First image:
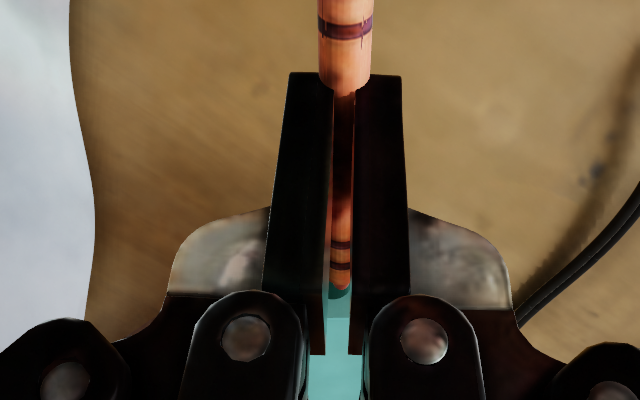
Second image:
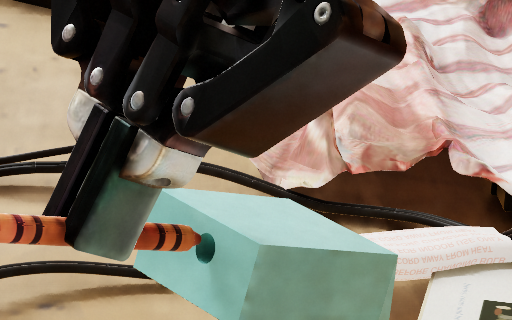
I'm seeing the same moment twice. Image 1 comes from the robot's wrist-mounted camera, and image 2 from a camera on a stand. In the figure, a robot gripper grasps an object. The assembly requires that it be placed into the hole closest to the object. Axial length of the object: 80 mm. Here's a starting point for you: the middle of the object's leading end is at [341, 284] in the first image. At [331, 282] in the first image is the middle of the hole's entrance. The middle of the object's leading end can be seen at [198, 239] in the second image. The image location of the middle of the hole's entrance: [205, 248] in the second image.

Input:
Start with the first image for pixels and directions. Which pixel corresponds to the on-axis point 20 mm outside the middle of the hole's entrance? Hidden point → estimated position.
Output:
[337, 221]
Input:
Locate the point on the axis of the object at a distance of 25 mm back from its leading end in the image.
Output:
[342, 205]
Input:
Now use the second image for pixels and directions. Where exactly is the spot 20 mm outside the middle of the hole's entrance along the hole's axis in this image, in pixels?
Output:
[152, 244]
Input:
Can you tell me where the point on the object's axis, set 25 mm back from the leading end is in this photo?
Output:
[135, 235]
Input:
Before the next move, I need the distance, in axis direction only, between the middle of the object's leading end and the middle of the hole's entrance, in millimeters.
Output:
2.0
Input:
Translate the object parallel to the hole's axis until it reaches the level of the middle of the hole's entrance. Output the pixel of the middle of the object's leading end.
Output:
[203, 239]
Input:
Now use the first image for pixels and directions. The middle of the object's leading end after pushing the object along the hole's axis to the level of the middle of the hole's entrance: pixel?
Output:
[340, 289]
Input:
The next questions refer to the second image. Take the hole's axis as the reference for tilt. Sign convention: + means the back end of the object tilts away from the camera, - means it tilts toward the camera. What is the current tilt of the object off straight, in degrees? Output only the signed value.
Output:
-3
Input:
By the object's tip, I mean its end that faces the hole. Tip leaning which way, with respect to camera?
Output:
Away from the camera.
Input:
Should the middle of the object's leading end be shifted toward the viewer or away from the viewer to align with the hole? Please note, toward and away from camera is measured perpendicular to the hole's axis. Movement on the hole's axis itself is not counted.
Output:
Toward
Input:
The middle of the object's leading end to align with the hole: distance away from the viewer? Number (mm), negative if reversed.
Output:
-1.1
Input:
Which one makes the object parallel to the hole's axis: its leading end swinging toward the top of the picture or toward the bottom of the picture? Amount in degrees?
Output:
1 degree down
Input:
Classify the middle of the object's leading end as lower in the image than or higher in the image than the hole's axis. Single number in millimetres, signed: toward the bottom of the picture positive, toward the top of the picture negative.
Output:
-2.6
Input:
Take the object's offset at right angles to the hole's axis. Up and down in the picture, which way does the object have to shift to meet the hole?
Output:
Down
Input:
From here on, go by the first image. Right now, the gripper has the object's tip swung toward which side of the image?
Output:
Right
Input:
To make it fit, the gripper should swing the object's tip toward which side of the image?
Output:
Left
